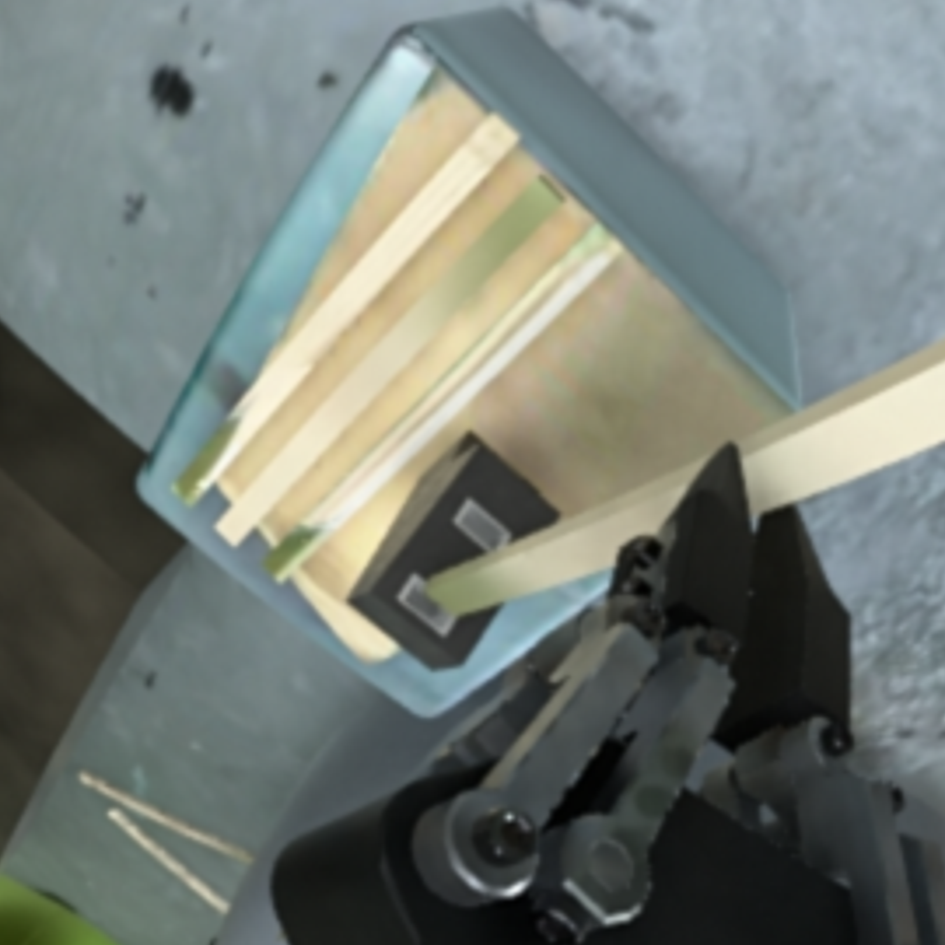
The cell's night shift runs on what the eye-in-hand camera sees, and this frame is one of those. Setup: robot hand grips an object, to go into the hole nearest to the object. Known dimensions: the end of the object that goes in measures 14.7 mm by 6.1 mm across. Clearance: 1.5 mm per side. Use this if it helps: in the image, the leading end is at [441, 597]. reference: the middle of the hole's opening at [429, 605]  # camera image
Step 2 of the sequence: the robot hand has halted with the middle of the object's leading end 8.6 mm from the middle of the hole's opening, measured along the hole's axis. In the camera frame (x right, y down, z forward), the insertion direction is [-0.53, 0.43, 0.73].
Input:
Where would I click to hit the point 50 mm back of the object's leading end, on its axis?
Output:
[505, 574]

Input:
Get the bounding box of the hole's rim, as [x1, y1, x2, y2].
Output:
[403, 579, 455, 630]

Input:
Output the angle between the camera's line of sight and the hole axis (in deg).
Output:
23 degrees

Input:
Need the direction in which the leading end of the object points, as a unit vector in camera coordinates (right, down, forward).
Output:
[-0.53, 0.43, 0.73]

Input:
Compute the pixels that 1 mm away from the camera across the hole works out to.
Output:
2.6

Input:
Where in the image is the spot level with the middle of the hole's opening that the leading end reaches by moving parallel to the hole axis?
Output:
[432, 600]

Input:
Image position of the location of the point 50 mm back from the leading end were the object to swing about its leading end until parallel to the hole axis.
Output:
[506, 574]

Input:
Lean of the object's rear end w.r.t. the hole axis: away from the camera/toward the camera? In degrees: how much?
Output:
0 degrees

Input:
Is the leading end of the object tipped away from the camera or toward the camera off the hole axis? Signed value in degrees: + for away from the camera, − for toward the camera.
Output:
0
